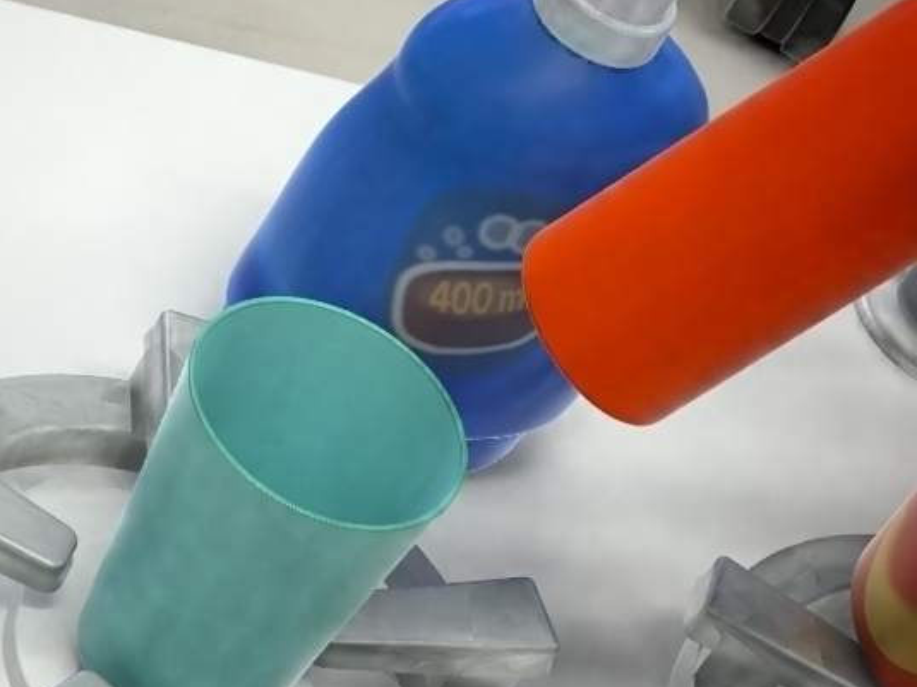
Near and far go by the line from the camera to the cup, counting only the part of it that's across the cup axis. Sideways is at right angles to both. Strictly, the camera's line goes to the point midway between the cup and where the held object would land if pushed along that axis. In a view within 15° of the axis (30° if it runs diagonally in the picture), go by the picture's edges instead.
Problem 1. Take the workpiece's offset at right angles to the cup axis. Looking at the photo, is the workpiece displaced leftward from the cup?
No
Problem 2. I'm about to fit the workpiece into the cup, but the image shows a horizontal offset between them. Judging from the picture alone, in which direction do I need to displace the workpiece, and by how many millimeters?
Left, 28.1 mm.
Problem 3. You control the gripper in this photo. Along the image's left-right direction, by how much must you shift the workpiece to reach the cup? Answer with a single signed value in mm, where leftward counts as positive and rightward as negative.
+28.1 mm
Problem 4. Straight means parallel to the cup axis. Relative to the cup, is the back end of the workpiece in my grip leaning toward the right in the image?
Yes
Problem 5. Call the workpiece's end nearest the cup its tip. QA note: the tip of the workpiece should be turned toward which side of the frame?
Right
